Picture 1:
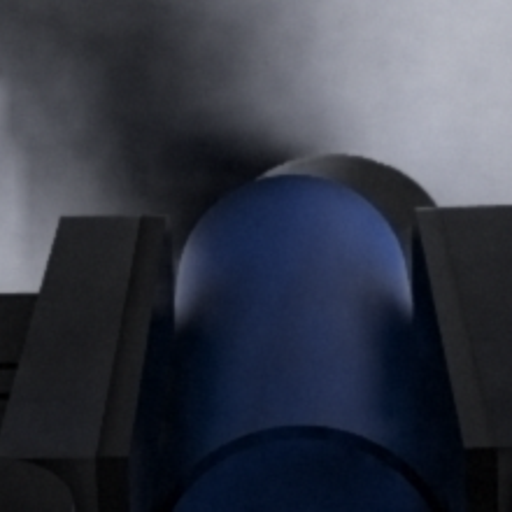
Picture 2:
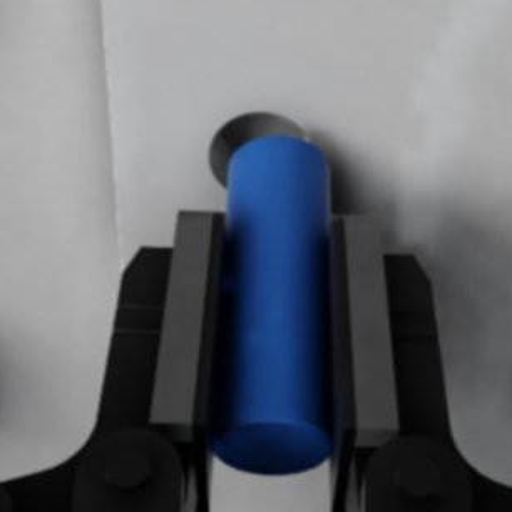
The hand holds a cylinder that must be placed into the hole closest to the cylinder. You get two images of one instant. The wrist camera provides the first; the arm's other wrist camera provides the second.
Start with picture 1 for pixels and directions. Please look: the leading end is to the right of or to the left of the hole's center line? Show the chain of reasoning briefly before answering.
Leading end at [292, 284], hole at [333, 258]
Gap along the axis ≈ 3.0 mm
Pushed straight in, it lands at [292, 260]
Its miss has a component of 41.2 px to the left
Scale that way ≈ 13.95 px/mm
Offset = 41.2 / 13.95 = 3.0 mm
=> Left
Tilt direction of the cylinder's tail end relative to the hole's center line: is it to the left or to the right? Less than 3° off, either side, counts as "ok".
ok
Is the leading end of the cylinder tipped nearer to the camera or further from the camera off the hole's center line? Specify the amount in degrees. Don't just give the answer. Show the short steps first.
If it were straight, the cylinder would be seen about 33° from end-on
It's seen about 18° from end-on
Its tail end leans 33 - 18 = 15° nearer to the camera, so its leading end points further from the camera
=> 15° further
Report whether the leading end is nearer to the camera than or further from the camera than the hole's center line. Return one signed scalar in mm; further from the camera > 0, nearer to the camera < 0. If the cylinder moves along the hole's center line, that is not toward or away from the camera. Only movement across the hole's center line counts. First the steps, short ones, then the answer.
Picture 1: leading end at [292, 284], hole at [333, 258]
Picture 2: leading end at [279, 168], hole at [261, 158]
Let g be the gap along the axis, d the offset away from picture 1's camera, and s the offset to the right in picture 1
s ≈ -3.0 mm
In picture 1 it looks 1.7 mm out along the axis: 0.54 g + 0.84 d + 0.01 s = 1.7
In picture 2 it looks 1.5 mm out along the axis: 0.53 g - 0.85 d = 1.5
Solving: g = 3.0 mm, d = 0.1 mm
=> 0.1
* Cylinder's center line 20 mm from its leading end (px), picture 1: [295, 383]
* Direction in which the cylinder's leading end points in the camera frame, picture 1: [-0.01, -0.10, 0.99]
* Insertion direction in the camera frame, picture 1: [0.00, -0.36, 0.93]
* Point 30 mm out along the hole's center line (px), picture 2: [257, 273]
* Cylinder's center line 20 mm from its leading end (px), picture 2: [276, 269]
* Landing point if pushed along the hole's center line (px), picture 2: [279, 158]
